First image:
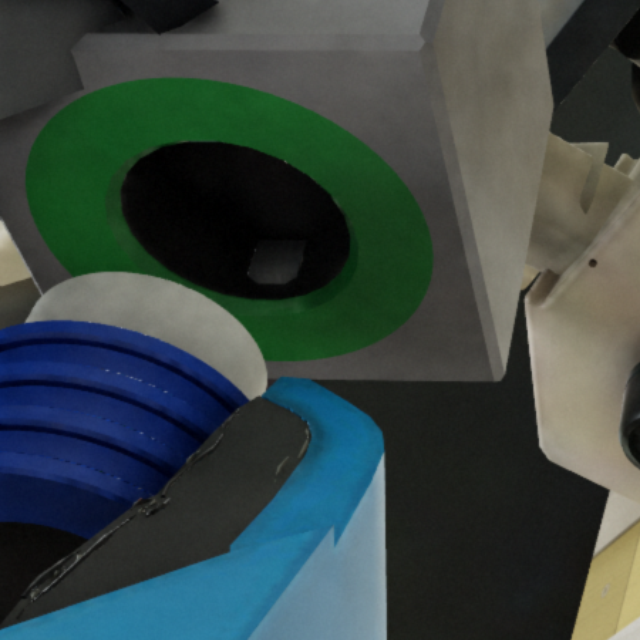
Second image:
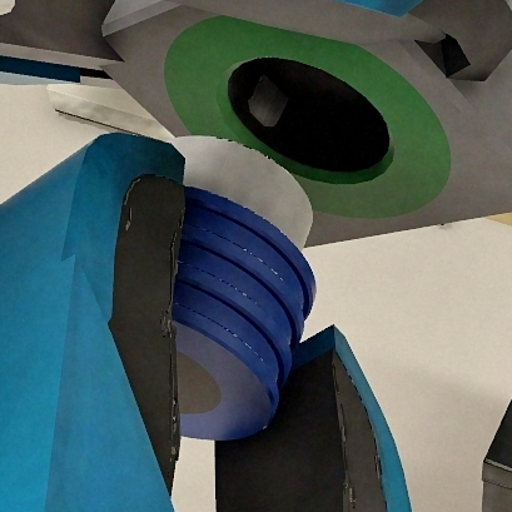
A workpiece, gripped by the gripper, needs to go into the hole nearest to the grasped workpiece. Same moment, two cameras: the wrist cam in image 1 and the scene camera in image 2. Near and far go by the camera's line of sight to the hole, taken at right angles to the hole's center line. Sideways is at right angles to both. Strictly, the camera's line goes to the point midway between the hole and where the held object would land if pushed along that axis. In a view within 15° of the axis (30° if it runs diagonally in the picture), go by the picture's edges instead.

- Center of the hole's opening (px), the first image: (232, 232)
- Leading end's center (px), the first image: (150, 354)
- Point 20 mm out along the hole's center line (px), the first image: (195, 336)
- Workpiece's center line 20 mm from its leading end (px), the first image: (100, 464)
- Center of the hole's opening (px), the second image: (303, 122)
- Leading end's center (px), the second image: (229, 191)
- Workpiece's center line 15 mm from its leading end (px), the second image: (201, 257)
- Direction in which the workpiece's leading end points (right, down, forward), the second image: [0.30, -0.77, 0.57]
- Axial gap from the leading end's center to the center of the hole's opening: 21.3 mm
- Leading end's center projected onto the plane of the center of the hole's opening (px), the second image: (273, 102)
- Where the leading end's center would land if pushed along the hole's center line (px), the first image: (193, 243)
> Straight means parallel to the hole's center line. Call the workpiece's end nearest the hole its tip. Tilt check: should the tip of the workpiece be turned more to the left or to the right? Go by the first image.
left
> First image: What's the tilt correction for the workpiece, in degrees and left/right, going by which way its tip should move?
3° left
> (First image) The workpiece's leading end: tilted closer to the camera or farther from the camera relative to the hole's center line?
Farther
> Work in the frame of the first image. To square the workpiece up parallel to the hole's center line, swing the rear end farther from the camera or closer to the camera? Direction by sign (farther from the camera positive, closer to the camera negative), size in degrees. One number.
5
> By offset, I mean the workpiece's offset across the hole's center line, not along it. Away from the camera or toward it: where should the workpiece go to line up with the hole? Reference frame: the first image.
Toward it
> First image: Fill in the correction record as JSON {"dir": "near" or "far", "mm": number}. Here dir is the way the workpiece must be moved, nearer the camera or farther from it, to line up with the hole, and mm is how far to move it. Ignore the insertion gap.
{"dir": "near", "mm": 5.3}
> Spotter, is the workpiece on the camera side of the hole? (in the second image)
Yes
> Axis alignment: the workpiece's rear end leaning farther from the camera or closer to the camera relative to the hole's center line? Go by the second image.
Closer
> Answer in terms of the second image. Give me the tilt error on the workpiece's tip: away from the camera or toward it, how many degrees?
Away from the camera, 5°
